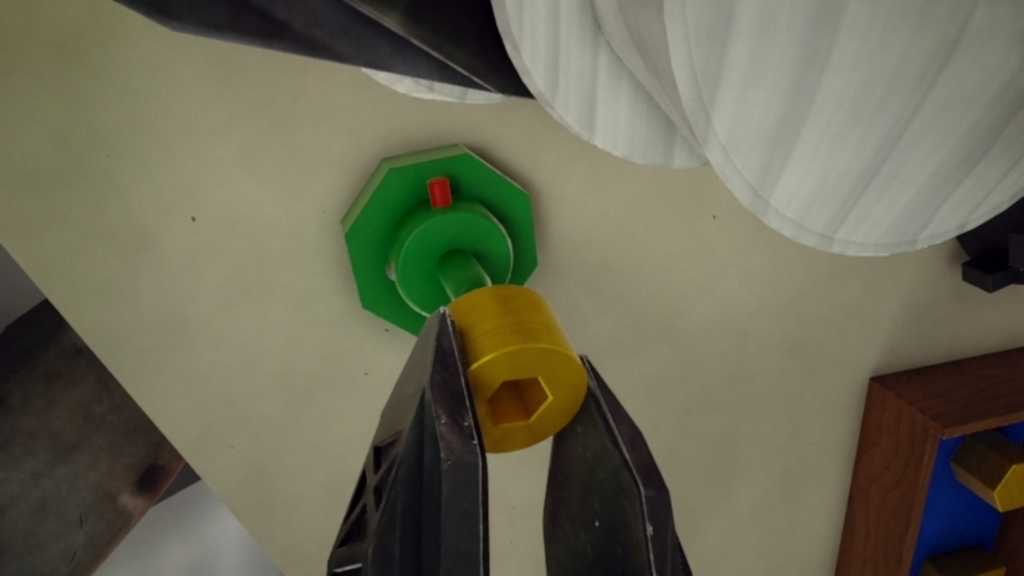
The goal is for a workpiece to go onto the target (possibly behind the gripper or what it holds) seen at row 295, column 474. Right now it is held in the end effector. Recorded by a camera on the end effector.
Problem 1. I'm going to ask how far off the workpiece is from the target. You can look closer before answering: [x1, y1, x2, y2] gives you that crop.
[400, 240, 630, 470]
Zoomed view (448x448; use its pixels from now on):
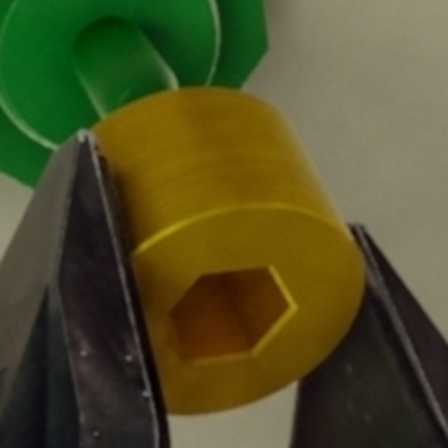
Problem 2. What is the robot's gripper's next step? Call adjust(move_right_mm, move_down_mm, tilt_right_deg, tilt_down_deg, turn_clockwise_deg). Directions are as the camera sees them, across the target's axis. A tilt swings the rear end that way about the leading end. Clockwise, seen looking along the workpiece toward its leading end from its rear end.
adjust(1.0, -2.2, -1, -15, 0)
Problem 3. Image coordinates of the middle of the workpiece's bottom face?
(176, 193)
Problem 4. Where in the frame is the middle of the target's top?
(144, 107)
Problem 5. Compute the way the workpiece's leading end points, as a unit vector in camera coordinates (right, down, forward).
[-0.29, -0.59, 0.75]
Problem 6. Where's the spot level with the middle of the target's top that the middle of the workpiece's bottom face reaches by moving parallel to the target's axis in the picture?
(136, 127)
